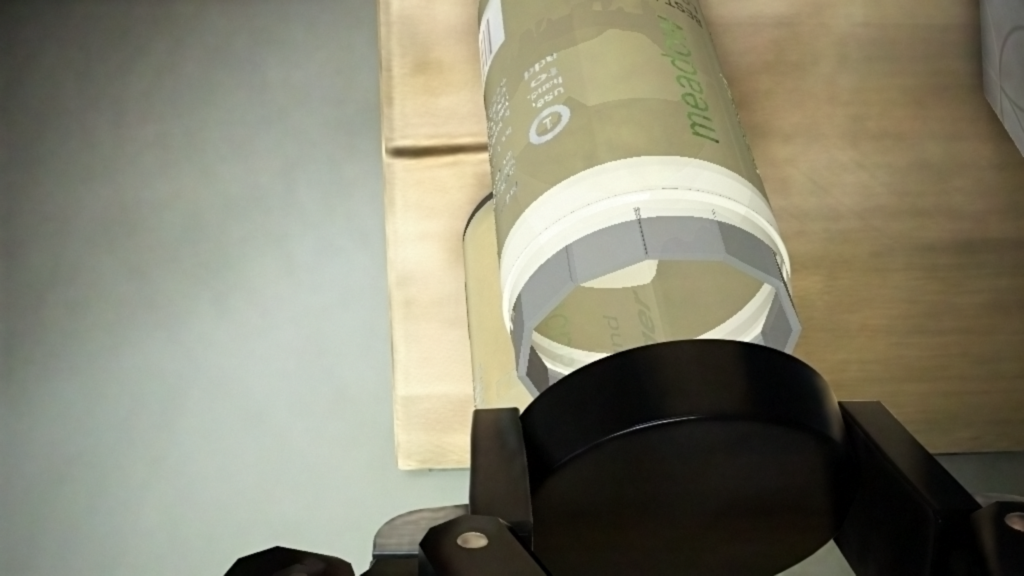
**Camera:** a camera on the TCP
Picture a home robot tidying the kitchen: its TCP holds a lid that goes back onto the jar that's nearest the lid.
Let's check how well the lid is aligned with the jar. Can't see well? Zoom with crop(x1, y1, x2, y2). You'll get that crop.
crop(410, 116, 870, 576)
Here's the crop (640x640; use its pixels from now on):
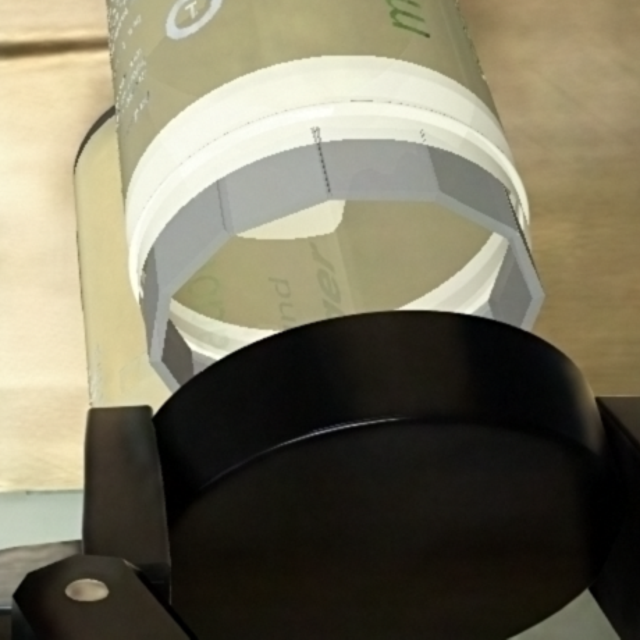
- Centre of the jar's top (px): (345, 329)
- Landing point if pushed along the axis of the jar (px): (343, 365)
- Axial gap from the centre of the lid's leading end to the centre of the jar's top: 13.0 mm

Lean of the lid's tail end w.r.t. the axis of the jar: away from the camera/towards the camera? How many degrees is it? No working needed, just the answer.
0°
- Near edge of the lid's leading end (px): (331, 314)

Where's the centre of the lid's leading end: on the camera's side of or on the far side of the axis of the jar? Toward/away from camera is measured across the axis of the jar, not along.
Far side

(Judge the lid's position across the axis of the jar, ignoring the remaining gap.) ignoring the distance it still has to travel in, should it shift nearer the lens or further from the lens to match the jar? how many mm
nearer the lens, 6.3 mm
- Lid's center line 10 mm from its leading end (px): (379, 536)
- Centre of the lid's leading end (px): (363, 458)
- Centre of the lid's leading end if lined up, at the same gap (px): (365, 423)
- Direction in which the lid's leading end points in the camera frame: [-0.07, -0.72, 0.69]
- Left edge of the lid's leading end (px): (138, 501)

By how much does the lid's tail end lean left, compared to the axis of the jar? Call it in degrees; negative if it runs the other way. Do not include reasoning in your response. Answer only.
0
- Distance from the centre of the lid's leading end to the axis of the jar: 6.4 mm
